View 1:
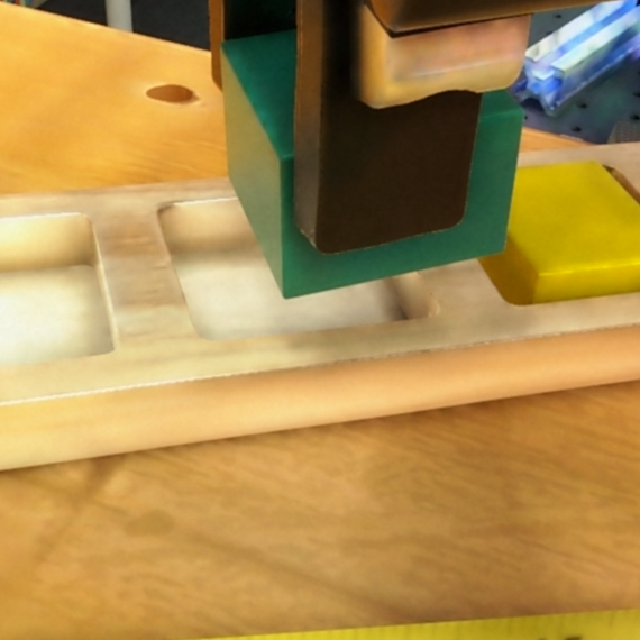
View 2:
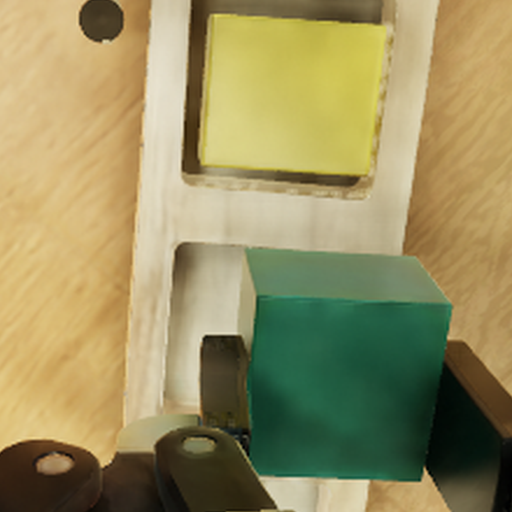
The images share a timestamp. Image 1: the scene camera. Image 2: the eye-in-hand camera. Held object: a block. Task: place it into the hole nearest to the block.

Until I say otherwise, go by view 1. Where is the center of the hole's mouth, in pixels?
(292, 258)

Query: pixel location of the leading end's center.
(360, 214)

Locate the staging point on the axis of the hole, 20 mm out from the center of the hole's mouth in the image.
(302, 151)

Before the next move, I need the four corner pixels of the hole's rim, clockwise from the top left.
(153, 206), (368, 188), (445, 315), (199, 344)

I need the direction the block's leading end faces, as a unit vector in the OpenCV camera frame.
[0.02, 0.72, 0.70]

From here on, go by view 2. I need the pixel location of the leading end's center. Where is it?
(320, 335)

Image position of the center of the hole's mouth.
(259, 341)

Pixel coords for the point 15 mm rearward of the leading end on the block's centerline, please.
(334, 370)

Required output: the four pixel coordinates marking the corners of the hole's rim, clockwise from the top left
(174, 240), (364, 255), (338, 436), (159, 422)

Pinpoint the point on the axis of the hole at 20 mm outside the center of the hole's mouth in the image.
(267, 375)

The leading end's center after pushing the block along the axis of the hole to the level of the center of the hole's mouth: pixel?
(310, 313)

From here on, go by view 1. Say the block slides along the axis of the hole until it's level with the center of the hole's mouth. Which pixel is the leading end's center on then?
(350, 289)

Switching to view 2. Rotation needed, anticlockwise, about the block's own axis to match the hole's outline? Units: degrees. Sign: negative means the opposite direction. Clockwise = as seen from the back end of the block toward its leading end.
-1

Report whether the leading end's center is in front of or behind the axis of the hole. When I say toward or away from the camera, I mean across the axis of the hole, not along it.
in front

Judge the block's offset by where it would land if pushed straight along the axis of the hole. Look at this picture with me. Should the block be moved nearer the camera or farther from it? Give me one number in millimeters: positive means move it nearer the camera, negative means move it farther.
-2.4 mm

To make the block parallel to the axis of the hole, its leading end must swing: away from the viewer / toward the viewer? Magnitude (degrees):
7° away

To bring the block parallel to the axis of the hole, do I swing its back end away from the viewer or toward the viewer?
toward

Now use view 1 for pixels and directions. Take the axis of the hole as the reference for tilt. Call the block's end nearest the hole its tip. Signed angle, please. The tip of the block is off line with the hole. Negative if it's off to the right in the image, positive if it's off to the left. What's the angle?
-5°

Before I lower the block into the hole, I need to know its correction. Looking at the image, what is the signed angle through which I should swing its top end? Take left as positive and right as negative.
-5°
